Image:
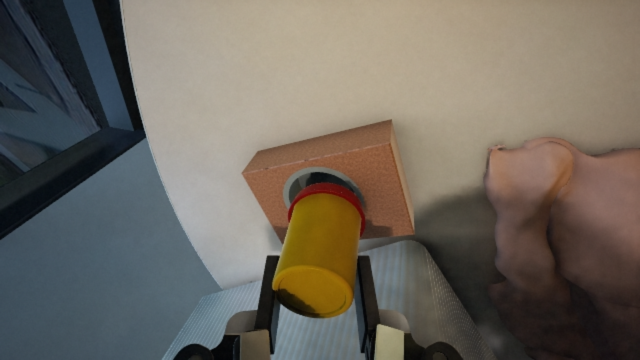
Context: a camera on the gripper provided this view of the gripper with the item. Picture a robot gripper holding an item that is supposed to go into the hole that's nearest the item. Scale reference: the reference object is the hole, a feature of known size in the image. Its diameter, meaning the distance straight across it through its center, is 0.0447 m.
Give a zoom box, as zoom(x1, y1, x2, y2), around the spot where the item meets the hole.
zoom(240, 150, 450, 360)
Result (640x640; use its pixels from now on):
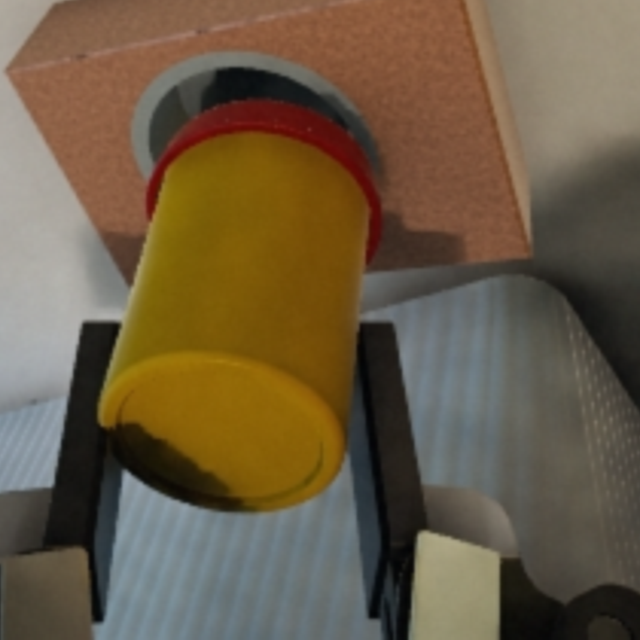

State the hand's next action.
Tilt the item's rear end 3.2° left and 2.8° to the far side, pivoting on its leading end. Shift the item 5 mm left and 5 mm to the far side. Then guide it straight in.

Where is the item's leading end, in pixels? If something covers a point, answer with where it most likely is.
(268, 187)

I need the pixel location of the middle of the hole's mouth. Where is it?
(251, 156)

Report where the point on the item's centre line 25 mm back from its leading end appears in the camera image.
(250, 280)

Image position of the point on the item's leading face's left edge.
(162, 159)

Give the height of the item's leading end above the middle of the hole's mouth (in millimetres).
13

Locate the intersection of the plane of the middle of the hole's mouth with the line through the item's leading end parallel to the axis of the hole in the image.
(280, 144)
